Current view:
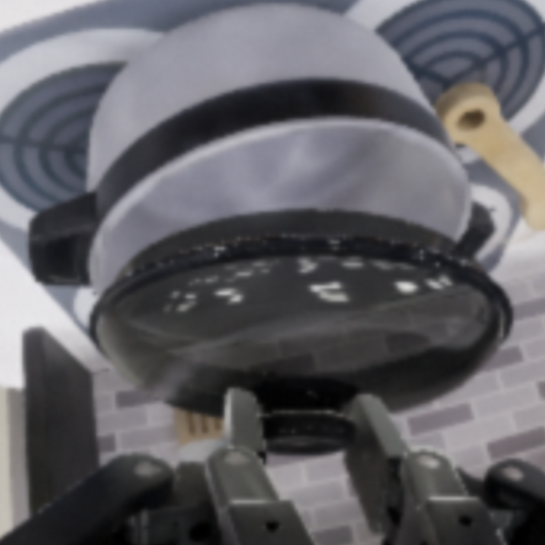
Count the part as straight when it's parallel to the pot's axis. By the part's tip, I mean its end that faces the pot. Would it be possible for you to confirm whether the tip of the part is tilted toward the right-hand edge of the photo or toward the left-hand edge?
It is tilted toward the right-hand edge.
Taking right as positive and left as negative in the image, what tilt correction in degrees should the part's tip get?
-11°
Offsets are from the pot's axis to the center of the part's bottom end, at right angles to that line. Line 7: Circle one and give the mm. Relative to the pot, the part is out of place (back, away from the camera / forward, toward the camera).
Forward, toward the camera, 6.7 mm
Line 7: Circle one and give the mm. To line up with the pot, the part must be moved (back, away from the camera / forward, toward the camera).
Back, away from the camera, 6.7 mm
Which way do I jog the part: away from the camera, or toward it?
away
